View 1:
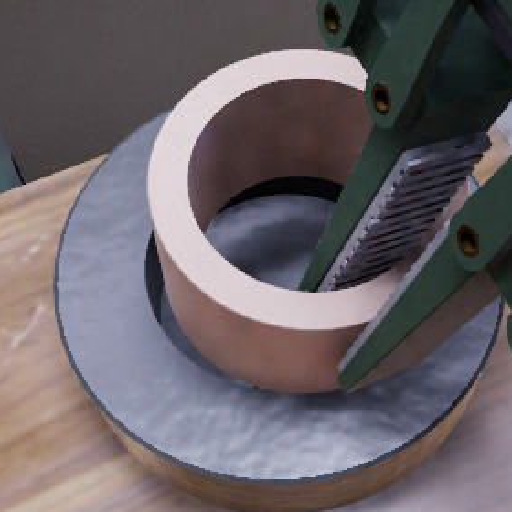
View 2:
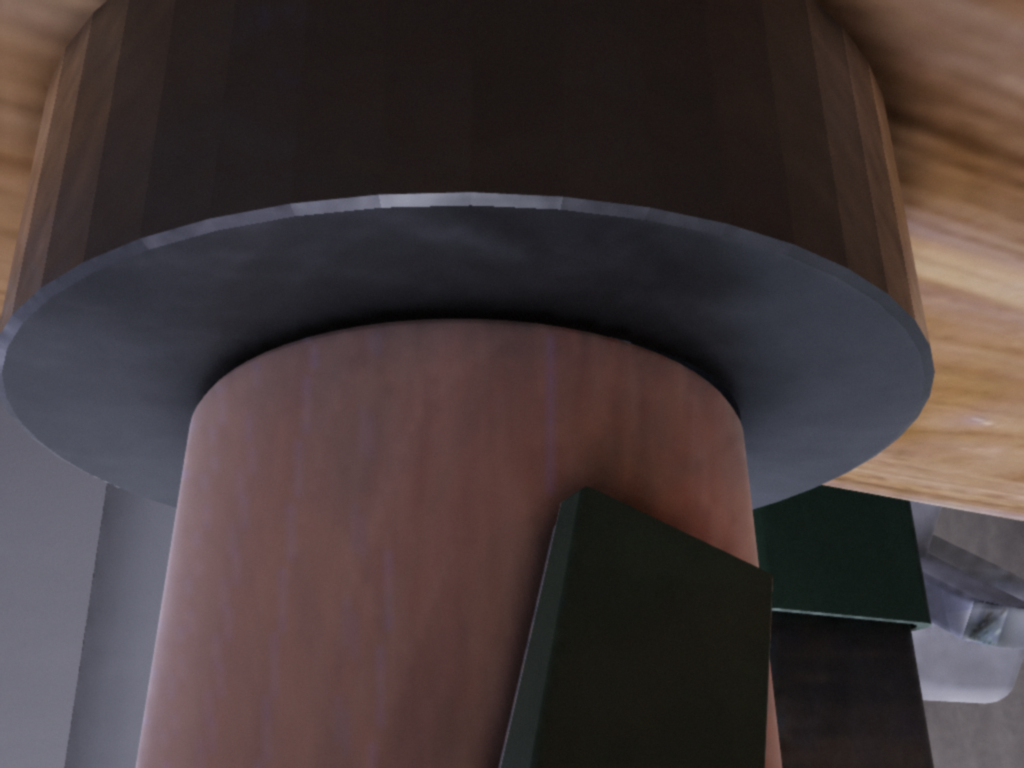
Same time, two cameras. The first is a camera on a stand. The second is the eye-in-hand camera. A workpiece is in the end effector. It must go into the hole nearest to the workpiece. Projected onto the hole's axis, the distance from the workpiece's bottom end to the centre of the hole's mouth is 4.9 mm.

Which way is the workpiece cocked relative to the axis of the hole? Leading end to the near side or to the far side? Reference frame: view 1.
far side

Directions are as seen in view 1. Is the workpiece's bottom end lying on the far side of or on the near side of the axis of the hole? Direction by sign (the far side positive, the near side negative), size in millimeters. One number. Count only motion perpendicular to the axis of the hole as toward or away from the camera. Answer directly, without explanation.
-4.4

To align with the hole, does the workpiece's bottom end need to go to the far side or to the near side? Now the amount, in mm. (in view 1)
far side, 4.4 mm

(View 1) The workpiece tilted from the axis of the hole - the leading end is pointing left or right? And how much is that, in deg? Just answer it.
left, 3.7°

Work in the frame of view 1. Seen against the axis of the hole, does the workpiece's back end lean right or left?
right

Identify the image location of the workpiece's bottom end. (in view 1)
(302, 264)

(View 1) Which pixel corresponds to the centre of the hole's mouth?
(283, 259)

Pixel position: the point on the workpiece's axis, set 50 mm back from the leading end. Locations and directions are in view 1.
(312, 179)

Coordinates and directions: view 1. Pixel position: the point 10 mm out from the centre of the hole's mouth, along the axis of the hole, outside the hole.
(282, 244)

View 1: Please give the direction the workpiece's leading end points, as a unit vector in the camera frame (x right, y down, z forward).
[-0.12, 0.42, 0.90]

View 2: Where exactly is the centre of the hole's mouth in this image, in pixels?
(471, 440)

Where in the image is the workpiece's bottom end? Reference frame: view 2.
(469, 456)

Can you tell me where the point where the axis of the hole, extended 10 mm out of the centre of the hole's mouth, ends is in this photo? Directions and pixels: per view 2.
(470, 503)

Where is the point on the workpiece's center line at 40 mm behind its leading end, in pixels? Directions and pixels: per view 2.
(463, 741)

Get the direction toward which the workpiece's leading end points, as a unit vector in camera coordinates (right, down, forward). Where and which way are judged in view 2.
[0.00, -0.89, 0.46]

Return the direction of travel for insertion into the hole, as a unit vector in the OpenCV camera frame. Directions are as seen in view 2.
[-0.01, -0.92, 0.39]

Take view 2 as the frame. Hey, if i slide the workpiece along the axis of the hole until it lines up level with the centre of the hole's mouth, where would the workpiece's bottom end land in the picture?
(469, 424)

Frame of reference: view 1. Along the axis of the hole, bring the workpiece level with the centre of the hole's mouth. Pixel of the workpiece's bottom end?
(302, 271)
